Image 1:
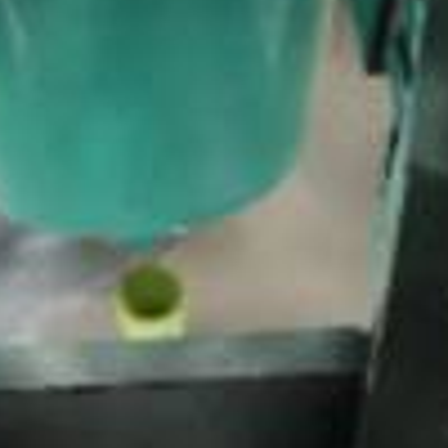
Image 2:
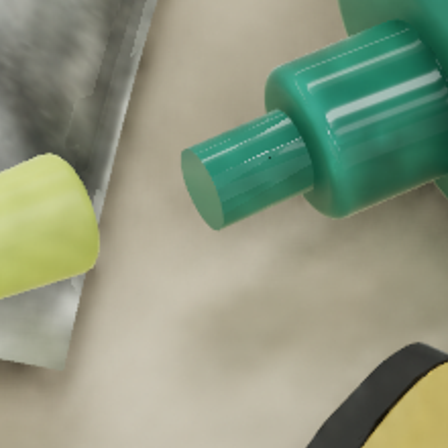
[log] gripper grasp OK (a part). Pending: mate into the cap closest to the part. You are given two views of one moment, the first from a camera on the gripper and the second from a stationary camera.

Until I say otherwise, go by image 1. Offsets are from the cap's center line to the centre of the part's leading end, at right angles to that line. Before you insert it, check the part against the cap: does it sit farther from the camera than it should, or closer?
Farther

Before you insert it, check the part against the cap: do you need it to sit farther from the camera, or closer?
Closer

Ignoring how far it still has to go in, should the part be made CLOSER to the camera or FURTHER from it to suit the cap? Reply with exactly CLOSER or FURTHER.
CLOSER

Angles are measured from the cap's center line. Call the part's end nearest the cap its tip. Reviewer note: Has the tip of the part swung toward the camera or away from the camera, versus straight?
The tip has swung 6° away from the camera.

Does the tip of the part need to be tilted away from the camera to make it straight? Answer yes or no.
no
